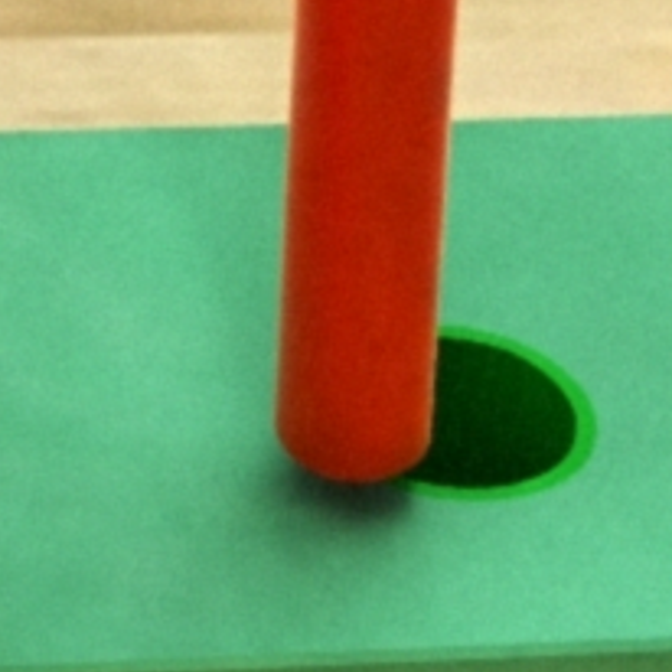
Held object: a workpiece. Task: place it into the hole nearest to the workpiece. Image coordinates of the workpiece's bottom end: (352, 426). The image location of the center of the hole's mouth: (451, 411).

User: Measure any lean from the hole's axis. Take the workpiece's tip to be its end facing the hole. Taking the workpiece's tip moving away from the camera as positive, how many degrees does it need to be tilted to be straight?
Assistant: -6°
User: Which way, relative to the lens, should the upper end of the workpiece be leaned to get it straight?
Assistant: Away from the lens
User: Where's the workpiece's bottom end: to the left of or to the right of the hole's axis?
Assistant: left
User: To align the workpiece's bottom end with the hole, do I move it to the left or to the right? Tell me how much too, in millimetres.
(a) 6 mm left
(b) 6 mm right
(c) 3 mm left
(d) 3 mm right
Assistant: b
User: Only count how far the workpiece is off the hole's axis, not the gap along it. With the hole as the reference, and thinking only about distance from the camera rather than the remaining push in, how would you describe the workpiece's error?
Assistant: Closer to the camera than the target
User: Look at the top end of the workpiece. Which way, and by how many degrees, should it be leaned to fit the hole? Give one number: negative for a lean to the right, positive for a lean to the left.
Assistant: -3°
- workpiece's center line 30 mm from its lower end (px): (374, 18)
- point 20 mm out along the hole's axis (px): (488, 128)
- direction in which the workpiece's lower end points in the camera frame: [-0.06, 0.74, 0.67]
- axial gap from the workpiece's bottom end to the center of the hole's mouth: 3 mm
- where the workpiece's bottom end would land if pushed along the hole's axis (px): (346, 473)
